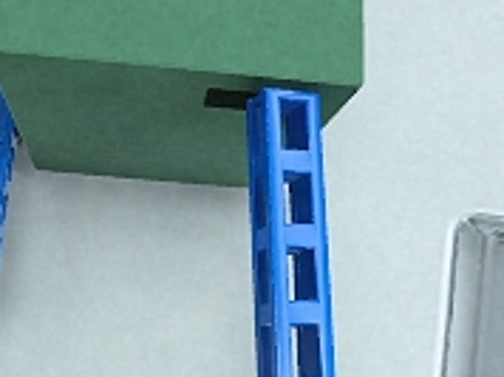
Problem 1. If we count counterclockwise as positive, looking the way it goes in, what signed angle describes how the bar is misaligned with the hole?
-14°
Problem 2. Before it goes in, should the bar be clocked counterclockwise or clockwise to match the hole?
counterclockwise
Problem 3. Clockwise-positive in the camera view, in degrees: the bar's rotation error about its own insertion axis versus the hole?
14°
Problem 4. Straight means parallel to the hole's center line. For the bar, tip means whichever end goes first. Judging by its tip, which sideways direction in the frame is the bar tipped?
Left
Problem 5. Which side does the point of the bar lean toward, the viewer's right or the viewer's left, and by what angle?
The viewer's left, 5°
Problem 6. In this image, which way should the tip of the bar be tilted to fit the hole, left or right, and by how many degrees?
Right, 5 degrees
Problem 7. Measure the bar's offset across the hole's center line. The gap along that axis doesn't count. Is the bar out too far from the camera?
No
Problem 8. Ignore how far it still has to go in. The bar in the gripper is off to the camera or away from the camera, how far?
To the camera, 5.6 mm.
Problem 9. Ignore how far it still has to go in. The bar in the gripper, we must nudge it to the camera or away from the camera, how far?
Away from the camera, 5.6 mm.
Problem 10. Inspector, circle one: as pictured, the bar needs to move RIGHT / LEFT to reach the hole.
Left
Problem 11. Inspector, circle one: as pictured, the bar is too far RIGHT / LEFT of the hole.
Right
